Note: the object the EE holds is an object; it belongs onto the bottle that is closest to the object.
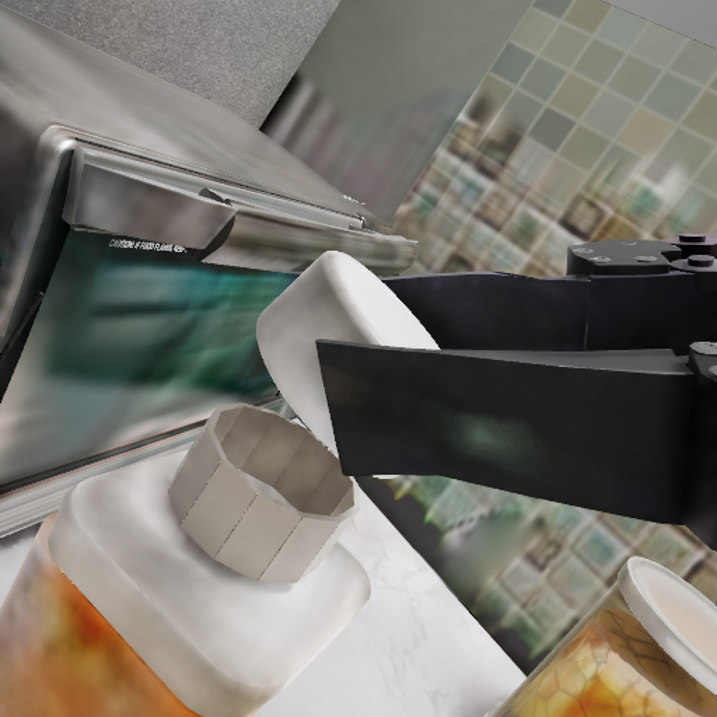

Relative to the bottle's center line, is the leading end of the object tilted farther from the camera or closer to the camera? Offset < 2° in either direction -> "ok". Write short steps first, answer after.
If it were straight, the object would be seen about 70° from end-on
It's seen about 70° from end-on
Its top leans 70 - 70 = 0°
Answer: ok

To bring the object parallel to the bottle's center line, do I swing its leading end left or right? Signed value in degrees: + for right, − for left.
15
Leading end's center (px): (329, 394)
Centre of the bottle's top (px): (287, 458)
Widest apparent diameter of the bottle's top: 175 px
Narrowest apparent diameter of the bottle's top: 81 px
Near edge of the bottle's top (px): (261, 496)
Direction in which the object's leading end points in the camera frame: [-0.73, 0.62, 0.27]
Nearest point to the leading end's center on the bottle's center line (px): (330, 395)
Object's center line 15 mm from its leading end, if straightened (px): (369, 335)
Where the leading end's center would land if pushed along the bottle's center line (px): (286, 458)
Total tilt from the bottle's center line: 15°
